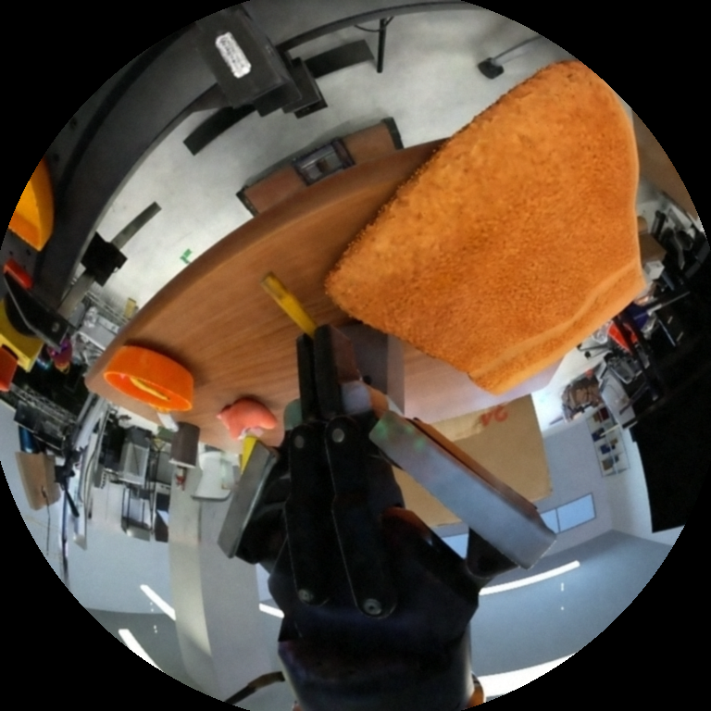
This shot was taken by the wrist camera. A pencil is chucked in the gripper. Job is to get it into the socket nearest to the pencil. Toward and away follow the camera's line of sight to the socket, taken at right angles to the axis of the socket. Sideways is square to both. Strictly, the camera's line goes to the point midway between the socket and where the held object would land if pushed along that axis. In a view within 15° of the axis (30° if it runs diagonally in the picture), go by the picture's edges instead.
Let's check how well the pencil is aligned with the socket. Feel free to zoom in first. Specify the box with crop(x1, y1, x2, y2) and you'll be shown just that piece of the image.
crop(310, 340, 410, 440)
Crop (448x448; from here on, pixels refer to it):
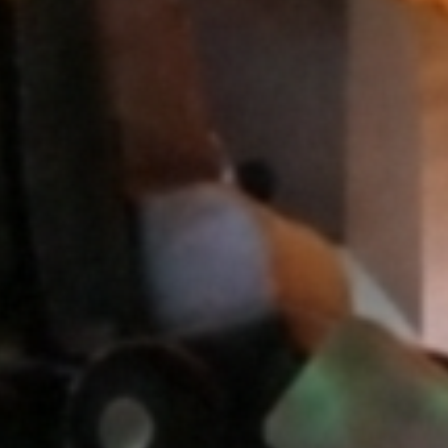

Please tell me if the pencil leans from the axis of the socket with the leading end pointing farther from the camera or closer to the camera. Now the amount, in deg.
Unclear from this view: probably between 29° closer and 6° farther. I'd look again from closer, or from another side.

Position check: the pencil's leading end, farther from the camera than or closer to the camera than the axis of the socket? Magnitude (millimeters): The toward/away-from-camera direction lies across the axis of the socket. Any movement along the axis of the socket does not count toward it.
Closer, 3 mm

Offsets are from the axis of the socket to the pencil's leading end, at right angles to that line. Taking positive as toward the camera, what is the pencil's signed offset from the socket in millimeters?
+3 mm

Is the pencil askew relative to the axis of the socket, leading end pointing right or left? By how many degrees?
Hard to tell from this view: somewhere between 8° left and 27° right. I'd look again from closer, or from another side.

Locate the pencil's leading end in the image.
[228, 187]

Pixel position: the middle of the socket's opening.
[249, 186]

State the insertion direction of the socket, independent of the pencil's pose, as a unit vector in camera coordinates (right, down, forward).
[0.40, 0.49, 0.77]

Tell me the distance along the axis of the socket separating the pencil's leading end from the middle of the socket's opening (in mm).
7 mm

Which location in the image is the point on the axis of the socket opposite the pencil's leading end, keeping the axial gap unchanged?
[226, 160]

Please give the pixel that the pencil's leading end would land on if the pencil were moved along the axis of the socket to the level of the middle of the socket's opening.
[252, 212]
